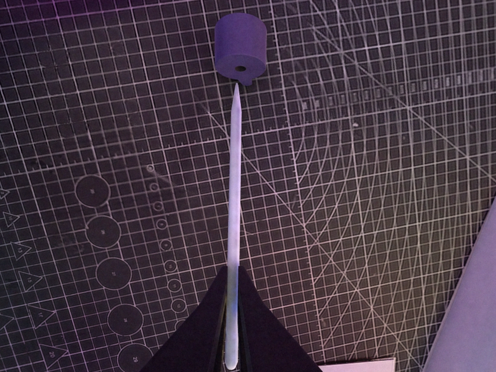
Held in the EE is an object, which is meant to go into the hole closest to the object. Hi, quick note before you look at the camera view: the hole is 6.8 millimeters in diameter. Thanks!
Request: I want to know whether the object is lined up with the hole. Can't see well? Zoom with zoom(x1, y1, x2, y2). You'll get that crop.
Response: zoom(190, 50, 290, 150)
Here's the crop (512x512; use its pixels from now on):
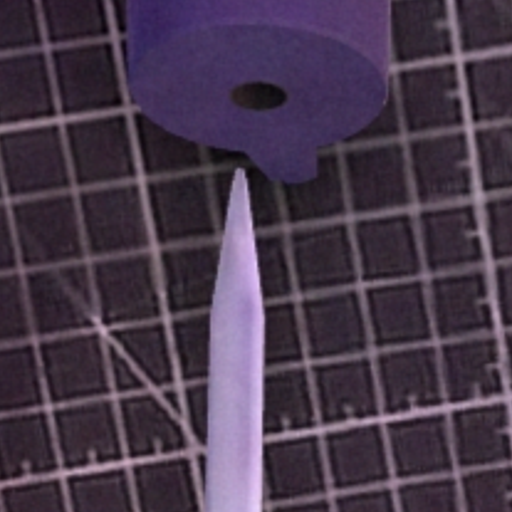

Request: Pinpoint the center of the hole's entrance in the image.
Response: (259, 96)

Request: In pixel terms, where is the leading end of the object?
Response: (240, 170)

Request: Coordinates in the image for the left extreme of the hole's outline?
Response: (231, 95)

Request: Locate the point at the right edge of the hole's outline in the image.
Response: (286, 97)

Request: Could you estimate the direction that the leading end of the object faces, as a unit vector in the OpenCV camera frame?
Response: [0.01, -0.99, 0.15]

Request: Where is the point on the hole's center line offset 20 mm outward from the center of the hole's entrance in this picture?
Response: (257, 265)

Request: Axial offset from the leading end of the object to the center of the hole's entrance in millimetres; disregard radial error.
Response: 10.4 mm

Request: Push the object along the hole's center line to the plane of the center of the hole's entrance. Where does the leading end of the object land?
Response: (240, 78)

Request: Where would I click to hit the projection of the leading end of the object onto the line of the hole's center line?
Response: (258, 185)

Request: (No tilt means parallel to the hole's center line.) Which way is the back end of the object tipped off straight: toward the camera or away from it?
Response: The back end is tipped toward the camera.

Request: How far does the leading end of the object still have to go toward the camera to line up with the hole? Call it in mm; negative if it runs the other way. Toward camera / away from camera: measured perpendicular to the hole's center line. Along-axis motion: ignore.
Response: -4.1

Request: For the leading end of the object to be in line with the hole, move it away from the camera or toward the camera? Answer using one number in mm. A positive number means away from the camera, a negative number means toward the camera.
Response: 4.1

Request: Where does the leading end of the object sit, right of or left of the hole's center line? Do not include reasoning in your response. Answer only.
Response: Left

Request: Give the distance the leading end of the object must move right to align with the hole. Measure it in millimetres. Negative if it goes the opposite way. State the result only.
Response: 2.2

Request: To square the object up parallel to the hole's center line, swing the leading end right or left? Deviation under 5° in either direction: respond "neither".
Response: neither

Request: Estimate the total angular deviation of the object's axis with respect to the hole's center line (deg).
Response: 14.3°
